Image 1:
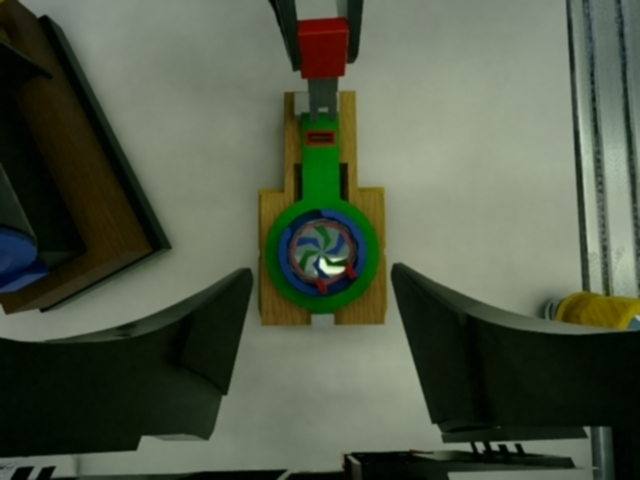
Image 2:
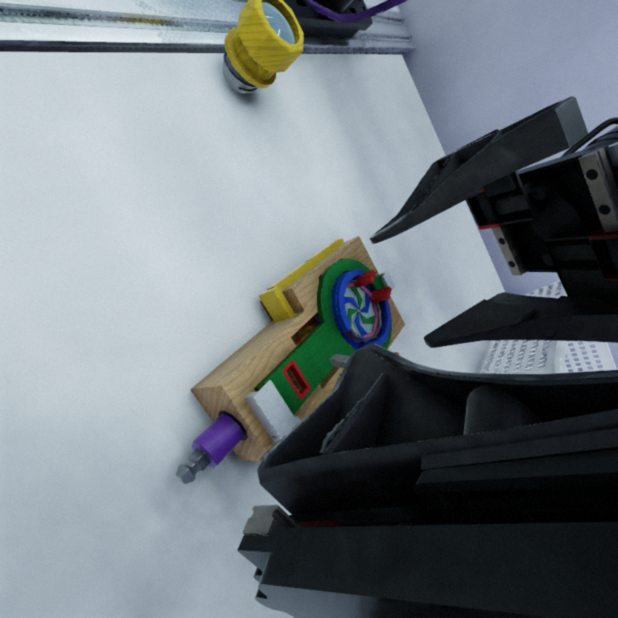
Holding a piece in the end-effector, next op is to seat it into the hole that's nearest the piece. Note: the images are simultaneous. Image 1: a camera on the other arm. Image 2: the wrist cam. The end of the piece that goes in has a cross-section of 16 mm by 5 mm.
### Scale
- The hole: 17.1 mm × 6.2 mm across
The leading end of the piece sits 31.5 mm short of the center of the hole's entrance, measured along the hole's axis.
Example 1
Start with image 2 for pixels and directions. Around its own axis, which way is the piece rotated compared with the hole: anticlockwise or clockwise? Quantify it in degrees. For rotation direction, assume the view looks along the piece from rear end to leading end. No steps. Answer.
3 deg anticlockwise
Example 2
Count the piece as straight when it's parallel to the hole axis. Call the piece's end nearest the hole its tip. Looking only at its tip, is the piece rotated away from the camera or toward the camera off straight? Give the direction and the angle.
Away from the camera, 14°
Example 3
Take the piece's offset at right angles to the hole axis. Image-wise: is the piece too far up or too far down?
Too far up
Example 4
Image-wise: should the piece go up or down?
Down
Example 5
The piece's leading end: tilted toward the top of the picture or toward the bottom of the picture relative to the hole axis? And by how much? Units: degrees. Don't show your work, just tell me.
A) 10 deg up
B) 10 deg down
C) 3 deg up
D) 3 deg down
A
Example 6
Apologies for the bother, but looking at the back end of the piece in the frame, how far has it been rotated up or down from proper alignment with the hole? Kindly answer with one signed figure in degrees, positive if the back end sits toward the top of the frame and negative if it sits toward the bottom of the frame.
-10°
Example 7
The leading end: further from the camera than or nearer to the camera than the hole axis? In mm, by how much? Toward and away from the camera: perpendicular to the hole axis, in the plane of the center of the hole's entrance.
2.7 mm further
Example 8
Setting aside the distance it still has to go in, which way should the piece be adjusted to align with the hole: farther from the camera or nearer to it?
Nearer
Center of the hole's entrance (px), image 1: (320, 138)
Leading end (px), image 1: (323, 121)
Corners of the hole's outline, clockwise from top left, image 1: (308, 134), (331, 133), (332, 142), (308, 142)
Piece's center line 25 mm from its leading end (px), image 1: (322, 84)
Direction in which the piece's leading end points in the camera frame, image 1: [0.02, 0.34, 0.94]
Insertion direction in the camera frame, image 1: [0.01, 0.05, 1.00]
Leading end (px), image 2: (336, 367)
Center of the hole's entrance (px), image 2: (296, 379)
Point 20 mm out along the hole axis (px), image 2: (319, 377)
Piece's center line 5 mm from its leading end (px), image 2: (341, 368)
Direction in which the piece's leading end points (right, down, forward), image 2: [-0.49, 0.05, 0.87]
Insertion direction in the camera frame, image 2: [-0.68, 0.22, 0.71]
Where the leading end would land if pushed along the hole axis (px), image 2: (299, 372)
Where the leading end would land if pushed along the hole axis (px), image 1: (323, 143)
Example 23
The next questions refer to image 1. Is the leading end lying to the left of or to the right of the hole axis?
Right
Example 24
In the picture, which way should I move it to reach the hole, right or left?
left
